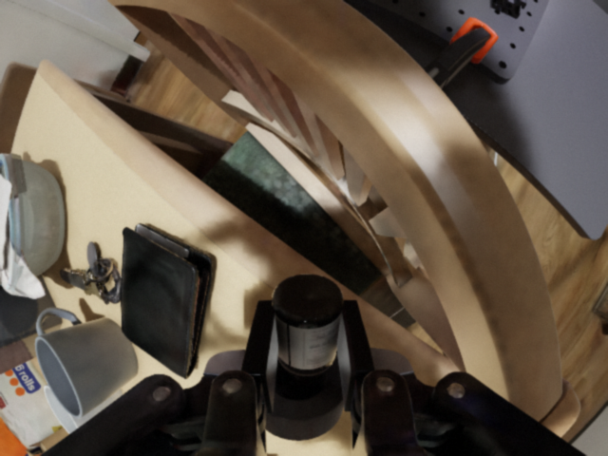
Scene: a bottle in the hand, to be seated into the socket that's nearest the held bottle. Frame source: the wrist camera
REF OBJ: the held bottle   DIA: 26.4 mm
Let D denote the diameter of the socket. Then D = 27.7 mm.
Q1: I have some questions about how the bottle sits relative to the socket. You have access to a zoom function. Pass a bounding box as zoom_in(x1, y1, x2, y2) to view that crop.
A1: zoom_in(190, 230, 390, 430)
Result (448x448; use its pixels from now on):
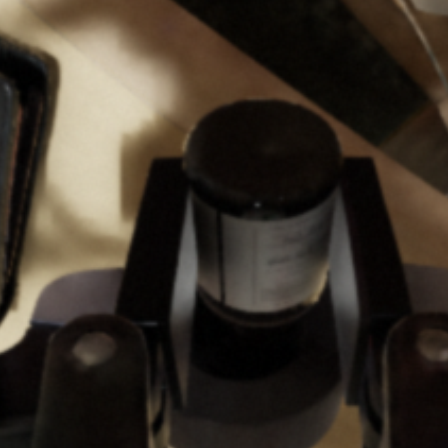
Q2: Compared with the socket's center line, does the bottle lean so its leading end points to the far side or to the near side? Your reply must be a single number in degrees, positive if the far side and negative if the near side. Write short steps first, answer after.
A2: If it were straight, the bottle would be seen about 37° from end-on
It's seen about 33° from end-on
Its back end leans 37 - 33 = 4° to the near side, so its leading end points to the far side
Final answer: 4
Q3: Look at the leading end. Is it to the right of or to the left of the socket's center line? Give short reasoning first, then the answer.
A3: Leading end at [258, 300], socket at [240, 325]
Gap along the axis ≈ 3.8 mm
Pushed straight in, it lands at [258, 310]
Its miss has a component of 18.0 px right
Scale that way ≈ 4.74 px/mm
Offset = 18.0 / 4.74 = 3.8 mm
Final answer: right
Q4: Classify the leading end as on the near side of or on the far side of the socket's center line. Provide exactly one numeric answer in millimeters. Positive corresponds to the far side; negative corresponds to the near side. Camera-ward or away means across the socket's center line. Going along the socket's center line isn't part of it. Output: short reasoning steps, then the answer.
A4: Leading end at [258, 300], socket at [240, 325]
Gap along the axis ≈ 3.8 mm
Pushed straight in, it lands at [258, 310]
Its miss has a component of 15.7 px to the far side
Scale that way ≈ 3.7 px/mm
Offset = 15.7 / 3.7 = 4.2 mm
Final answer: 4.2
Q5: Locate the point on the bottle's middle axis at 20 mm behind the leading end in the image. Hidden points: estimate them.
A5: [260, 243]
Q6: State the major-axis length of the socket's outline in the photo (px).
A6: 132
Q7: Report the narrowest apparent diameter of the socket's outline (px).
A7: 104
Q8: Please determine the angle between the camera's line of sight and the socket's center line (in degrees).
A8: 35
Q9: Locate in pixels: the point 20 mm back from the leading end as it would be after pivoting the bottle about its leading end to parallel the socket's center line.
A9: [260, 237]
